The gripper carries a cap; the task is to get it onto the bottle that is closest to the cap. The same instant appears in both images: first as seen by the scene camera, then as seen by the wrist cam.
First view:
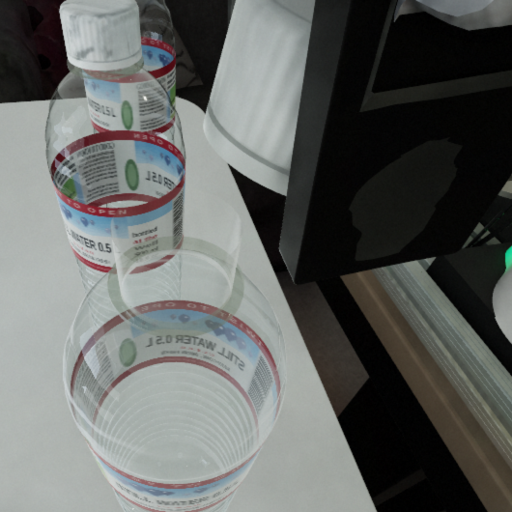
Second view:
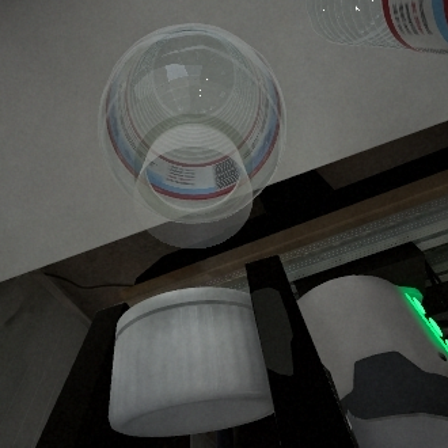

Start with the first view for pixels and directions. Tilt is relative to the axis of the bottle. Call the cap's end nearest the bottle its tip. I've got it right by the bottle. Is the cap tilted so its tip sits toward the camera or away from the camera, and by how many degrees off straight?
Tip toward the camera, 4°
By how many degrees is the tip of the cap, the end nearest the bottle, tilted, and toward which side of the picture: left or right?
11° to the left
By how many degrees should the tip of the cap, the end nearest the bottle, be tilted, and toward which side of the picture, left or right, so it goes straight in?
11° to the right
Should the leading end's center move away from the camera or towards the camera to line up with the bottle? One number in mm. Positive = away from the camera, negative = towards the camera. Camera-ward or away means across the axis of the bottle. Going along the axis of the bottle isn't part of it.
2
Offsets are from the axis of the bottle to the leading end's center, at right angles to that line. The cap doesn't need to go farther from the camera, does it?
Yes, it does.
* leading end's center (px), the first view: [297, 150]
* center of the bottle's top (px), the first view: [176, 279]
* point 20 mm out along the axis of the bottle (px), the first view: [176, 192]
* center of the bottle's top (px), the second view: [193, 175]
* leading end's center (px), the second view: [193, 326]
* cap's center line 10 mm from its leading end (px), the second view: [199, 387]
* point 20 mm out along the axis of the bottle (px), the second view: [194, 222]
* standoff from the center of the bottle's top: 29 mm
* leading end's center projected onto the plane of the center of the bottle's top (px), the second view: [193, 232]
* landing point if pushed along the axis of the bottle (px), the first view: [258, 294]
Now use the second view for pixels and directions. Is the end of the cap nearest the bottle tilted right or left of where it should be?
left
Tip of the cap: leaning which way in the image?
Left
